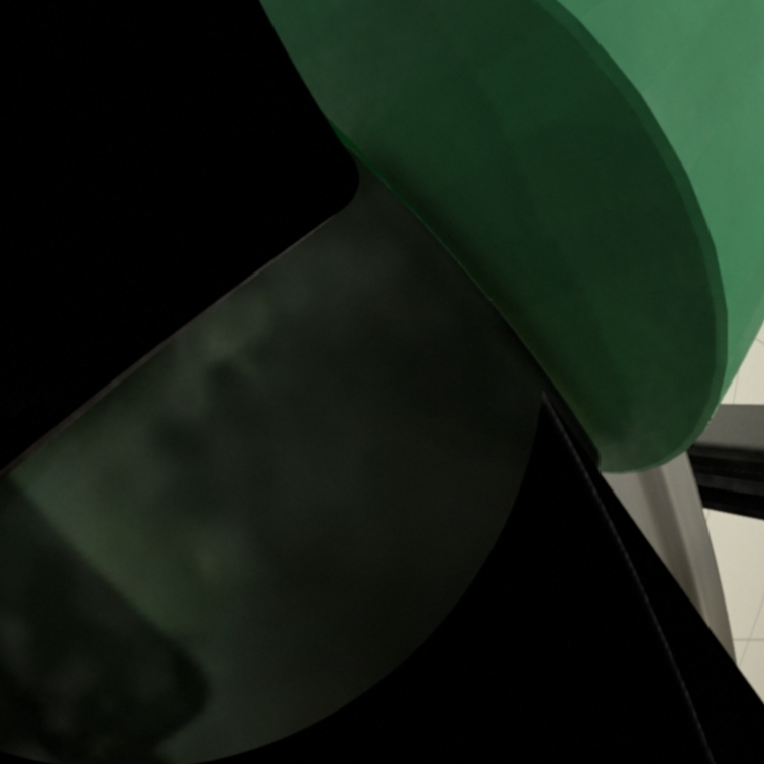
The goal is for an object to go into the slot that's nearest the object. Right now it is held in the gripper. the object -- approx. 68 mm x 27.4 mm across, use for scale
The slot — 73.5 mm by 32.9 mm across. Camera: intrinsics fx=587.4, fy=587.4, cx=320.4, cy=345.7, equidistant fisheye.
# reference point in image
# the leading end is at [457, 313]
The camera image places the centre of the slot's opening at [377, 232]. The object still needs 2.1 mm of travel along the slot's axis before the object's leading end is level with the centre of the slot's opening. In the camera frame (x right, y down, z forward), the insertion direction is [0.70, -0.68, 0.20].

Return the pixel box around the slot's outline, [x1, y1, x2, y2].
[227, 32, 561, 384]
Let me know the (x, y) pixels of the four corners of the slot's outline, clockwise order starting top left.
[245, 32], [561, 384], [468, 384], [227, 121]
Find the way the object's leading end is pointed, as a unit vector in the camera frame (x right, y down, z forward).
[0.69, -0.67, 0.26]
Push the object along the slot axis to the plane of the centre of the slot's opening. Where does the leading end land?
[465, 305]
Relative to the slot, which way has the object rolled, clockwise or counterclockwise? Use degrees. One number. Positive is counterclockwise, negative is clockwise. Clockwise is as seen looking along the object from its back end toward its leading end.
0
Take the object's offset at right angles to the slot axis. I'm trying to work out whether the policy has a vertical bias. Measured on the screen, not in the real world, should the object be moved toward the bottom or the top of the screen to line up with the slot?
Top
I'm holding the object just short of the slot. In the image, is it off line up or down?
down
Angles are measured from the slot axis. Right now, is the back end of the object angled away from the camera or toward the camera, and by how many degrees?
Toward the camera, 3 degrees
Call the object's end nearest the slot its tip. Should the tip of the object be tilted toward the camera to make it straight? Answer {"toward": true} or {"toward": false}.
{"toward": true}
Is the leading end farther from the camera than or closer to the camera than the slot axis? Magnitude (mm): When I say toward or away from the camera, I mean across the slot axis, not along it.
closer, 5 mm
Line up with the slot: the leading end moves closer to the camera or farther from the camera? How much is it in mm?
farther, 5 mm
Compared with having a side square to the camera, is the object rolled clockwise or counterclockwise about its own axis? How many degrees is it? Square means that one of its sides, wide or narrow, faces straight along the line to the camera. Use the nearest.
clockwise, 15°
